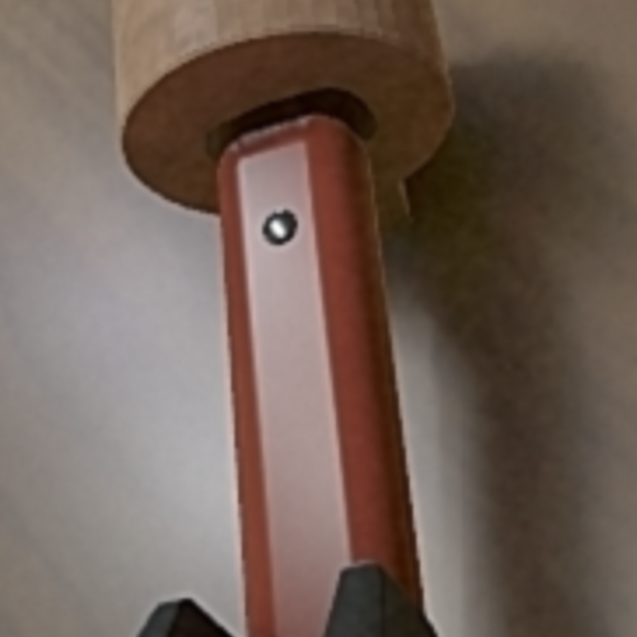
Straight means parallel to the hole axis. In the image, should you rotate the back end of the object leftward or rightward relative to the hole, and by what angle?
Rightward, 2°
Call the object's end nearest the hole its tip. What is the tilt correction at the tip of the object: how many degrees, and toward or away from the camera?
7° away from the camera
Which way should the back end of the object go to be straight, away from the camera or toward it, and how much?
Toward the camera, 7 degrees.
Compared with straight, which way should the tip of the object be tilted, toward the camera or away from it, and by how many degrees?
Away from the camera, 7°
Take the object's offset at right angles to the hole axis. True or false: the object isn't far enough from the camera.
True
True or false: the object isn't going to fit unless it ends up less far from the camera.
False
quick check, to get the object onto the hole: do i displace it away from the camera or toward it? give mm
away from the camera, 2.3 mm
